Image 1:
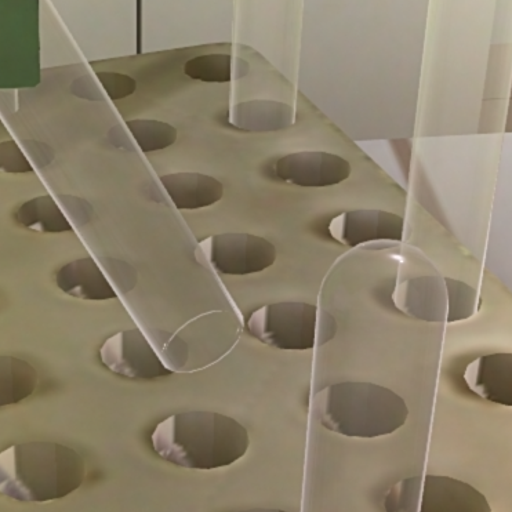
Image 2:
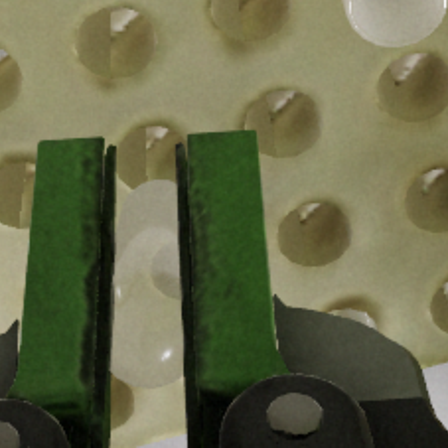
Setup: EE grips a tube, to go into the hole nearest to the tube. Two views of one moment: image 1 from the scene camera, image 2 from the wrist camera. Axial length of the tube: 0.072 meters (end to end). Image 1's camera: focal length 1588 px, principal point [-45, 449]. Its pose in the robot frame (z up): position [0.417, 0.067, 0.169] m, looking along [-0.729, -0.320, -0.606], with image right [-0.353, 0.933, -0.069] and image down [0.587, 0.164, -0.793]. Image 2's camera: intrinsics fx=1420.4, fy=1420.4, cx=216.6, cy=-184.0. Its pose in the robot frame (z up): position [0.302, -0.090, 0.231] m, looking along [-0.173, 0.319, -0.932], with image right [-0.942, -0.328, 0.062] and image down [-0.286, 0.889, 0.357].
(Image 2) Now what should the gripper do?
Tilt the tube's rear end 28° farther from the camera, pivoting on its leading end. Move the tube 0.05 cm left. Then guide it straight in.

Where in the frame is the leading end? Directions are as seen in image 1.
[203, 341]

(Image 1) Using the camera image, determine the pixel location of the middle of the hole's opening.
[200, 439]

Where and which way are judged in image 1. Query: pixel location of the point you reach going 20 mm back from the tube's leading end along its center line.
[126, 220]

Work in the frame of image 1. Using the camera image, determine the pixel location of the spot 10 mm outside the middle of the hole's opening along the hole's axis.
[202, 375]

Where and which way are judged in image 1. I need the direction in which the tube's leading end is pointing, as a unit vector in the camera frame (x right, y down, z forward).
[0.53, 0.66, 0.53]

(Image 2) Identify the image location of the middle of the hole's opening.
[153, 160]

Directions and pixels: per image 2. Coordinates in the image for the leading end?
[159, 219]

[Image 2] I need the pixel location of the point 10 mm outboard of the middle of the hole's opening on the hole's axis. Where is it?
[154, 199]

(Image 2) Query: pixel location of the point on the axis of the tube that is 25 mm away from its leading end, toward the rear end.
[156, 250]

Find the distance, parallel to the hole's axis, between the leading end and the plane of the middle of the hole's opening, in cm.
1.46 cm

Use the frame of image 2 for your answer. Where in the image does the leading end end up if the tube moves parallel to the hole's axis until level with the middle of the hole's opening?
[156, 160]

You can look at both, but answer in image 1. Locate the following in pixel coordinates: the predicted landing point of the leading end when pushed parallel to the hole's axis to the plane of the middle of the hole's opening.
[200, 436]

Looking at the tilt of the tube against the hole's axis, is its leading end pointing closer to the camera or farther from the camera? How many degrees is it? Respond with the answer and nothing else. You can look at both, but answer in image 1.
5° farther

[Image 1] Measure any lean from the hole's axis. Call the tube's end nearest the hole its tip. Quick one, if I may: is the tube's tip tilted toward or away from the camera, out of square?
Away
